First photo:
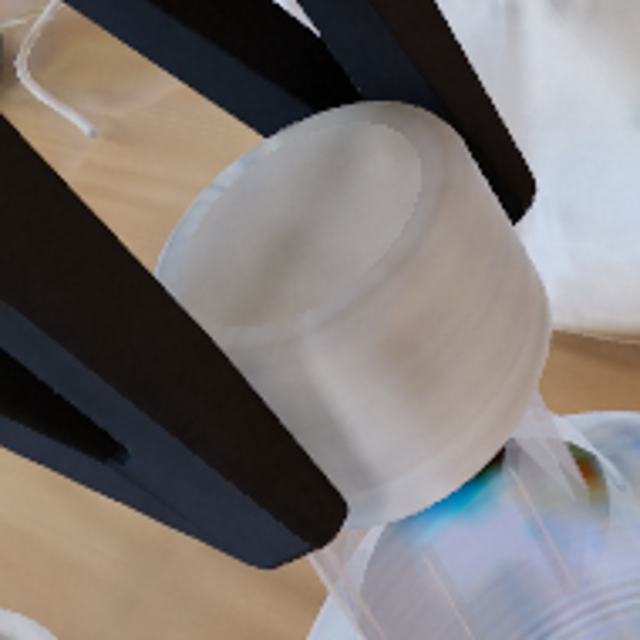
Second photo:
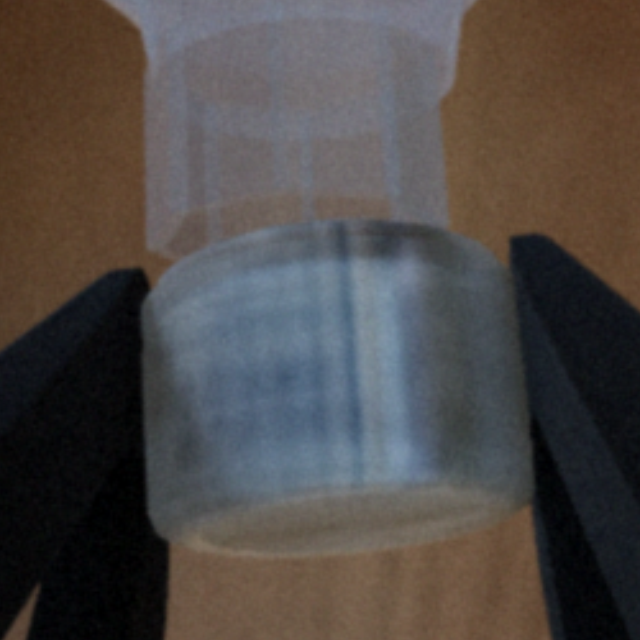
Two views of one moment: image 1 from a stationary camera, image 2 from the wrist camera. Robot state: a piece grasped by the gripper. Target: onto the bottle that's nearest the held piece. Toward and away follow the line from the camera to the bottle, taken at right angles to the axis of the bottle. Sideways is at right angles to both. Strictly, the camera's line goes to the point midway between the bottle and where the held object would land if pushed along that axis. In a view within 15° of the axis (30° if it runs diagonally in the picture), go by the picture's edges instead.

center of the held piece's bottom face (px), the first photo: [401, 384]
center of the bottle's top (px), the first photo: [400, 436]
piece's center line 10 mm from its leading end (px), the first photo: [350, 300]
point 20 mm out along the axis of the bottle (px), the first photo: [306, 271]
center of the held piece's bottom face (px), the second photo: [330, 280]
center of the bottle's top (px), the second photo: [297, 237]
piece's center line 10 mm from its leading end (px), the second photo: [338, 402]
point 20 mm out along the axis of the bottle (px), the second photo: [309, 491]
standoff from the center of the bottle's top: 4 mm
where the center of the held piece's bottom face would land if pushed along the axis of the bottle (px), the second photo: [327, 236]
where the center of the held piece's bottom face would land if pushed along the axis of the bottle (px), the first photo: [417, 413]
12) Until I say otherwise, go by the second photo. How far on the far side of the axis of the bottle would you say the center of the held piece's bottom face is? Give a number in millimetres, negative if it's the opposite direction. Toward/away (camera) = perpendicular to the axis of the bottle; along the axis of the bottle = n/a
0
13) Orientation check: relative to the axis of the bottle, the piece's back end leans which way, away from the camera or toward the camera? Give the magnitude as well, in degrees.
toward, 4°
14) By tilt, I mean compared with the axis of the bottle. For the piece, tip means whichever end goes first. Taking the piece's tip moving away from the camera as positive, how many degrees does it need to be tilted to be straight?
-4°
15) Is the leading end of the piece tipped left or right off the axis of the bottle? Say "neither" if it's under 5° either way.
neither
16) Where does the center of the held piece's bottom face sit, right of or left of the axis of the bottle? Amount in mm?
right, 2 mm
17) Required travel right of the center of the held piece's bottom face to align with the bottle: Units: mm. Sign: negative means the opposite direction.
-2
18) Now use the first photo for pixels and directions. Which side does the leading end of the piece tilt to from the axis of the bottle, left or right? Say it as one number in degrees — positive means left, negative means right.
-1
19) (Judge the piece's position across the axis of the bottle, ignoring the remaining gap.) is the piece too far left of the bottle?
no
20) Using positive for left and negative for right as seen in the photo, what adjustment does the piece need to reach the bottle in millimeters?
+2 mm
